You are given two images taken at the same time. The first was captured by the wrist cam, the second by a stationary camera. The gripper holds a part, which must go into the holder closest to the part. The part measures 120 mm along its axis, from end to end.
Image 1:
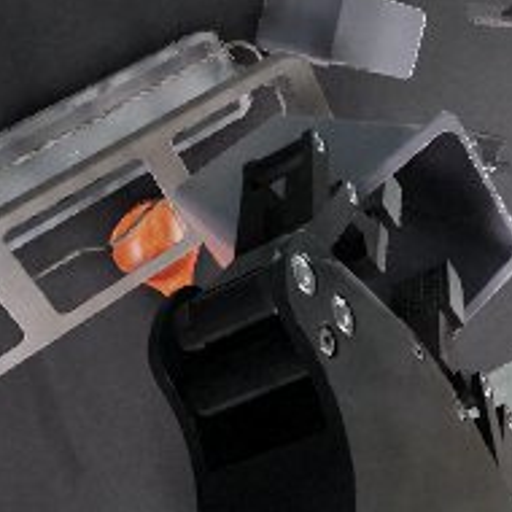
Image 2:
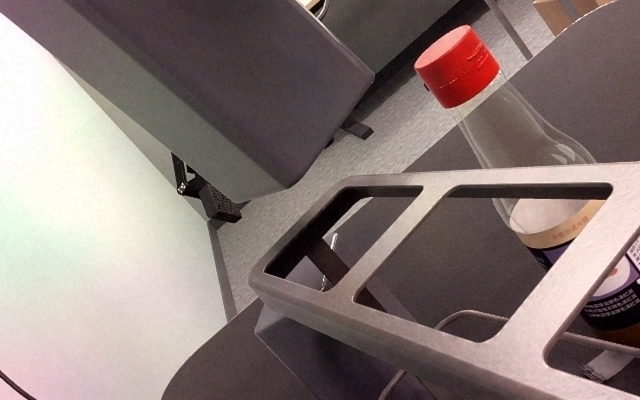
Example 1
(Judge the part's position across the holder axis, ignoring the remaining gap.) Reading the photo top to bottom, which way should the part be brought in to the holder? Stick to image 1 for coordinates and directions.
Toward the top

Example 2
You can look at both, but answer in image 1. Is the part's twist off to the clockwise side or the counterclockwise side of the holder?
counterclockwise

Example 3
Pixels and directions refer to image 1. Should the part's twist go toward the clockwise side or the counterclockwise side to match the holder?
clockwise

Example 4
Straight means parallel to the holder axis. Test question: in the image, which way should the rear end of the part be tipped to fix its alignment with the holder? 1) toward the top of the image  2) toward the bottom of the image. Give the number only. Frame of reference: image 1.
2

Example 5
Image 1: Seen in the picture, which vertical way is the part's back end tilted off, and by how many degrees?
Up, 7.9°

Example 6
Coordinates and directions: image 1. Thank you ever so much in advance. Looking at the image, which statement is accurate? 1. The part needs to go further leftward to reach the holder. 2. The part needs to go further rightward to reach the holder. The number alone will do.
2

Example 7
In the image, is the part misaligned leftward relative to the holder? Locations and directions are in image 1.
Yes
